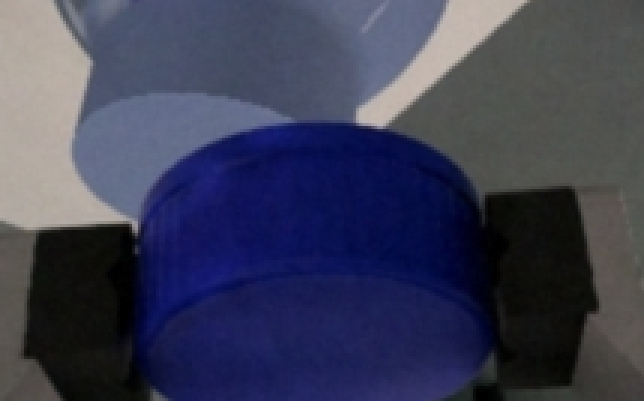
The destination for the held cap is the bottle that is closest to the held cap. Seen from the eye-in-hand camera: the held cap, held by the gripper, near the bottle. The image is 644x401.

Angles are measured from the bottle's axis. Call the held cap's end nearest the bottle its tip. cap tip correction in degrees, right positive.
7

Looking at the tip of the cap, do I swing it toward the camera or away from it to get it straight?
Toward

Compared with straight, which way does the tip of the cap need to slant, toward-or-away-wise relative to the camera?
Toward the camera

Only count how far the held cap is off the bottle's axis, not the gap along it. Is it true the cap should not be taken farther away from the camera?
No

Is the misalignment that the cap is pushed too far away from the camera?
No

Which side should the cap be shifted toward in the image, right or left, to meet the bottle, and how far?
Left, 12.8 mm

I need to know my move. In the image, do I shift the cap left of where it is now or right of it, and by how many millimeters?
Left of it, 12.8 mm

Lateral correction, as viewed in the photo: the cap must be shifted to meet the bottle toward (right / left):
Left
